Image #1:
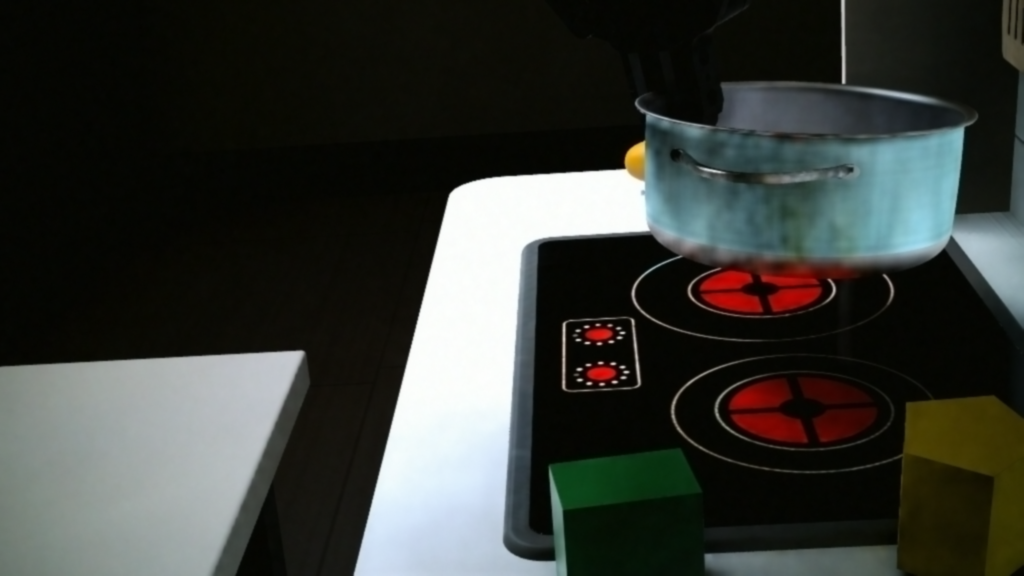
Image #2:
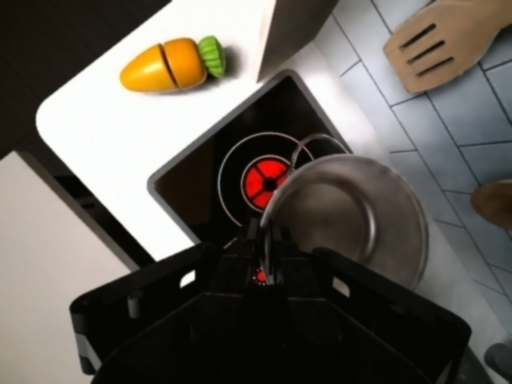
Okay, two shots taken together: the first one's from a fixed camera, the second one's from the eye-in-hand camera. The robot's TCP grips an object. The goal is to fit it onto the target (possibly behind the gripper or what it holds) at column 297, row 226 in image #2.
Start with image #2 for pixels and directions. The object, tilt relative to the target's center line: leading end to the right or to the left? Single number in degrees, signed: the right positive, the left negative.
0

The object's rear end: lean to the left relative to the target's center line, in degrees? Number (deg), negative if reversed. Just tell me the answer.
0

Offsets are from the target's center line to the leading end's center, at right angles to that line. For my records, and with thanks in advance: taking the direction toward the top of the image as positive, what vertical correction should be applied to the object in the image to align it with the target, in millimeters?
-7.1 mm

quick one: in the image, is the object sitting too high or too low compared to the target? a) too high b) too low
a

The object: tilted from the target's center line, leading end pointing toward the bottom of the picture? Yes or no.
Yes

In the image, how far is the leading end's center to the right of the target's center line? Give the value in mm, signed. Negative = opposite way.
7.5

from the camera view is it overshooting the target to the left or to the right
to the right
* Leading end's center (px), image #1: (794, 245)
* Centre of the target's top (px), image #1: (767, 343)
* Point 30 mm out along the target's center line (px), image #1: (767, 270)
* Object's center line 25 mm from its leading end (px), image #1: (798, 180)
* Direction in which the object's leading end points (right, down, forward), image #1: [-0.01, 0.96, 0.28]
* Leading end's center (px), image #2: (317, 230)
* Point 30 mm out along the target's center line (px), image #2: (306, 235)
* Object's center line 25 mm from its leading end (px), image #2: (329, 235)
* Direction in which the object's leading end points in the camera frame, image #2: [-0.10, 0.01, 0.99]
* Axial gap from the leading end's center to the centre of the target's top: 38.8 mm
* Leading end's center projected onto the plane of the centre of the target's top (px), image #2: (304, 220)
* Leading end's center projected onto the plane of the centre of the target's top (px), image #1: (794, 340)
